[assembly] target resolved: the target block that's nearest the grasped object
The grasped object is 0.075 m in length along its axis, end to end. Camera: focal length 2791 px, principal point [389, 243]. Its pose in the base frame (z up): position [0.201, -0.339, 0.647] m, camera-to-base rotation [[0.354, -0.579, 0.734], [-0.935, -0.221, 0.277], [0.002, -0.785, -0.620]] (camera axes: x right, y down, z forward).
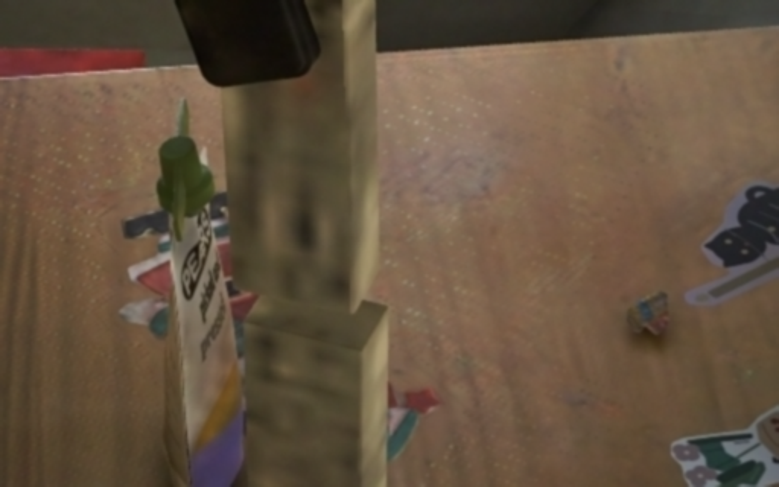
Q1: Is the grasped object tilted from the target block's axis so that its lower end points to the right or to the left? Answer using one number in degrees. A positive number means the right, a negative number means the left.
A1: +1
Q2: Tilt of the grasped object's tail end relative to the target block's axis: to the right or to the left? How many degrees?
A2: 1° left
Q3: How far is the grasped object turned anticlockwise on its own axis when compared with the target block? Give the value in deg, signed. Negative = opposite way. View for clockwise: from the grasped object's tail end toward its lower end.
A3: +1
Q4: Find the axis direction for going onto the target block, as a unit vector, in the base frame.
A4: [0.00, 0.00, -1.00]
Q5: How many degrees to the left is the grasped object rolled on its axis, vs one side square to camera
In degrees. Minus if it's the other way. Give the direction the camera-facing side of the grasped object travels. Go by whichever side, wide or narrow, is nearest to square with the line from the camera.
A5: +23
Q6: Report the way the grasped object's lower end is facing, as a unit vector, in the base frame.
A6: [0.00, -0.03, -1.00]
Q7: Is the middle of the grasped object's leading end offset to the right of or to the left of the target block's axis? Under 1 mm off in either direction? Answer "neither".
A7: Left
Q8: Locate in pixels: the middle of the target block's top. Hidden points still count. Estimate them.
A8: [316, 312]
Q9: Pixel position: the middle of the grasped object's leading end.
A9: [306, 279]
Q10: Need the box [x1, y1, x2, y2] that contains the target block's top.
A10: [241, 275, 390, 351]
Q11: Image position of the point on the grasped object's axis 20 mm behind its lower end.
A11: [302, 196]
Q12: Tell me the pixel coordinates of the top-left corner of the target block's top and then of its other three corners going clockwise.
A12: [271, 275], [390, 304], [362, 351], [241, 321]
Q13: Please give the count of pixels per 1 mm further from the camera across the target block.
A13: 3.3
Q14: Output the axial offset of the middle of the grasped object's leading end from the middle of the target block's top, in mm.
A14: 8.0
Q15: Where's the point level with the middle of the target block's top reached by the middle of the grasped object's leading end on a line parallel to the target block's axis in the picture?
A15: [307, 311]
